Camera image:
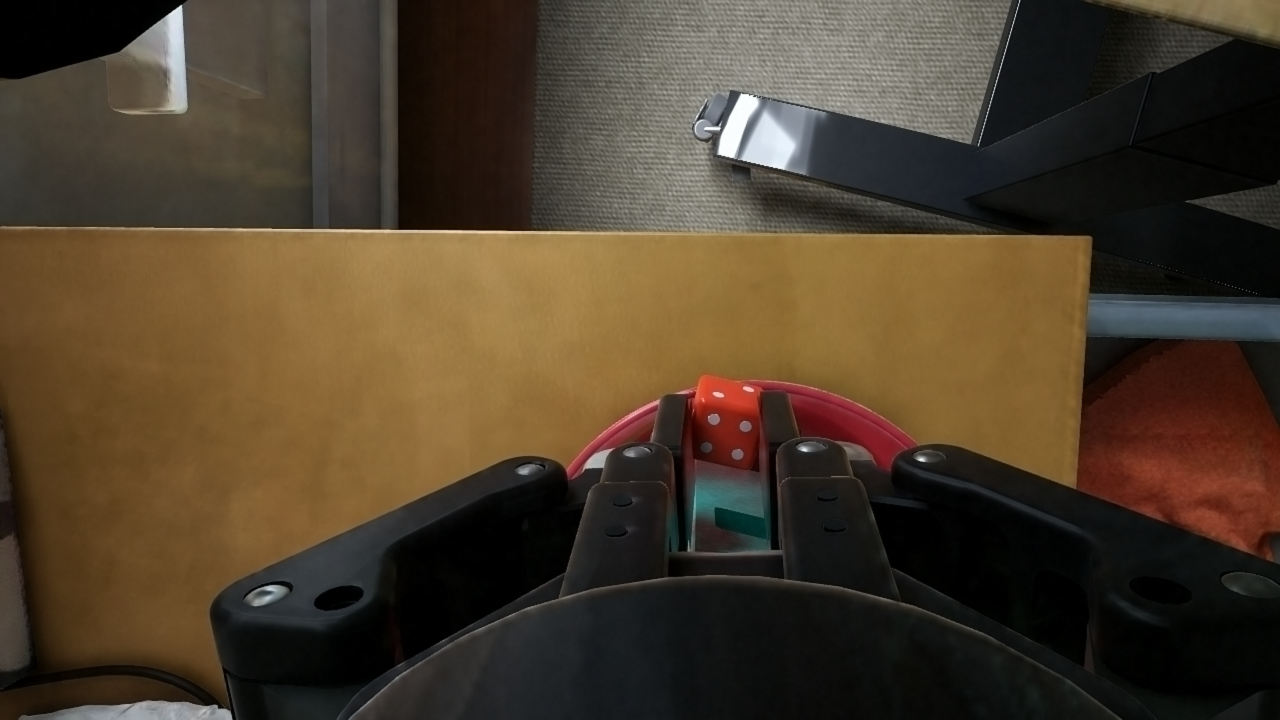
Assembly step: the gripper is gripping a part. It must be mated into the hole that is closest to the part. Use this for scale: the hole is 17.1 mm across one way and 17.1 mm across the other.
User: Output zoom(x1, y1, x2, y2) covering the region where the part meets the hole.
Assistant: zoom(570, 330, 880, 640)
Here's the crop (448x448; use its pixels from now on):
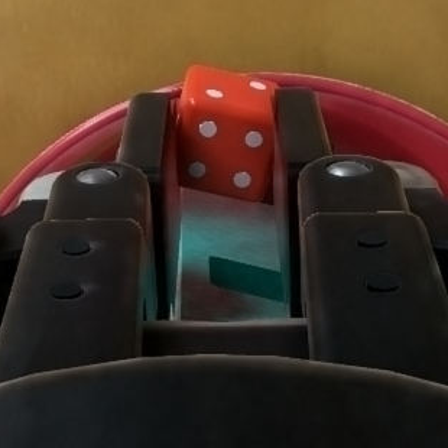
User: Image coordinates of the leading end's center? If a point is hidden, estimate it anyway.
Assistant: (213, 175)
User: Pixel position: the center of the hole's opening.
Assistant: (260, 281)
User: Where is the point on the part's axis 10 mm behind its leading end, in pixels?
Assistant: (228, 119)
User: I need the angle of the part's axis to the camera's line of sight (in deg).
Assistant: 63
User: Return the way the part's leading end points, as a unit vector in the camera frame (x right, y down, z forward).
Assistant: [-0.20, 0.91, 0.37]
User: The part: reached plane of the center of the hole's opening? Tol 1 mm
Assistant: No
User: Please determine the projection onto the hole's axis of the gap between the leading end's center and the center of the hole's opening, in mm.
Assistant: 15.7
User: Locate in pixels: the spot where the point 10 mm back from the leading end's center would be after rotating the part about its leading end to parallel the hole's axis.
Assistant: (227, 114)
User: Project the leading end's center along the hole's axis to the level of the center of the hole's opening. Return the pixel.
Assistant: (190, 268)
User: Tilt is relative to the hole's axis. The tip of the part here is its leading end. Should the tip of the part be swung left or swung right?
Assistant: It should be swung right.
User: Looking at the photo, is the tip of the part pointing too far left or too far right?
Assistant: It's pointing too far left.
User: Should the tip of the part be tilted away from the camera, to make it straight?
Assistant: No
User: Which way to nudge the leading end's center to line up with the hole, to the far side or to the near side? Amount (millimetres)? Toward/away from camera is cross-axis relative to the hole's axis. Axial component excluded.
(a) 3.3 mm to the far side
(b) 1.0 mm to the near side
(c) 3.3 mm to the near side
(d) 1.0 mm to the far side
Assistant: a
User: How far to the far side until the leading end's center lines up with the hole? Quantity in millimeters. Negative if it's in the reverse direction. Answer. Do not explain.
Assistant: 3.3
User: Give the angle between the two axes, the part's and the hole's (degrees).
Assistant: 15
